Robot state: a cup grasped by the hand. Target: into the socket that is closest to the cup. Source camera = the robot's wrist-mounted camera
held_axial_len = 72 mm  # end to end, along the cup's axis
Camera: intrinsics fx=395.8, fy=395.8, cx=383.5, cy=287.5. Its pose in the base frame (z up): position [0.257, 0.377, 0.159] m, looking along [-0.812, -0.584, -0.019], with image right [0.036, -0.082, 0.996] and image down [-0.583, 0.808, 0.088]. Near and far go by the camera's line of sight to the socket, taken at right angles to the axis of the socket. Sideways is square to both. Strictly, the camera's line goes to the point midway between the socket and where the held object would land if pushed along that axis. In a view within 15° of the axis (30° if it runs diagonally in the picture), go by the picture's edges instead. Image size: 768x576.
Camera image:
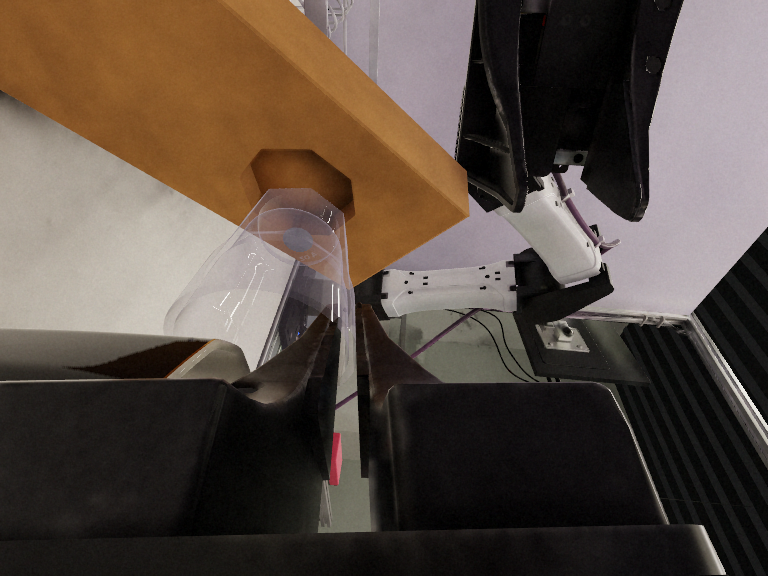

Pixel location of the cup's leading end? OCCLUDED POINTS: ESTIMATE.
[299, 230]
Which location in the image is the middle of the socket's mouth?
[299, 196]
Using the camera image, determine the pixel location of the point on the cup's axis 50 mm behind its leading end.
[277, 305]
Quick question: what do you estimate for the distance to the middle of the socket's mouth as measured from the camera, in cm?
18.8 cm
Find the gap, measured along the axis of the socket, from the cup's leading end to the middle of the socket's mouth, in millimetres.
7.3 mm
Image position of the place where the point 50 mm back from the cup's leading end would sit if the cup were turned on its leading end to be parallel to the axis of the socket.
[273, 320]
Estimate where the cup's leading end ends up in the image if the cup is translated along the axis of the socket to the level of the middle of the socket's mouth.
[302, 219]
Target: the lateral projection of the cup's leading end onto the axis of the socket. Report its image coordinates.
[295, 207]
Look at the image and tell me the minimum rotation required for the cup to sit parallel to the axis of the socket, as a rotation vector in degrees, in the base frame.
[-4, 0, 12]
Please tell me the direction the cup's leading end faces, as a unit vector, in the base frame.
[-0.20, -0.98, -0.06]
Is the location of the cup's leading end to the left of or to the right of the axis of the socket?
Right
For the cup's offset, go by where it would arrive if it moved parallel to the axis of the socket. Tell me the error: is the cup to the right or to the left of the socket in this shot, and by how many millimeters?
To the right, 4.2 millimeters
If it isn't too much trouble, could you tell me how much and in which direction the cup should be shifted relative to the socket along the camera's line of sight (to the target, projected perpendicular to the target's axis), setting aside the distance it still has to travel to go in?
13.4 mm toward the camera
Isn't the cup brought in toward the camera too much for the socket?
No
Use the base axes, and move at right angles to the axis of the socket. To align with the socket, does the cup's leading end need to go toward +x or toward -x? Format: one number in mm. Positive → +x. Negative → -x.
+14.1
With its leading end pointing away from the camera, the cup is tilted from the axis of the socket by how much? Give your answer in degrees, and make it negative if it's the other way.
+12
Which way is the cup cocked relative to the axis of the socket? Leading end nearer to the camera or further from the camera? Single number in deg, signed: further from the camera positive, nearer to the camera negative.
+12
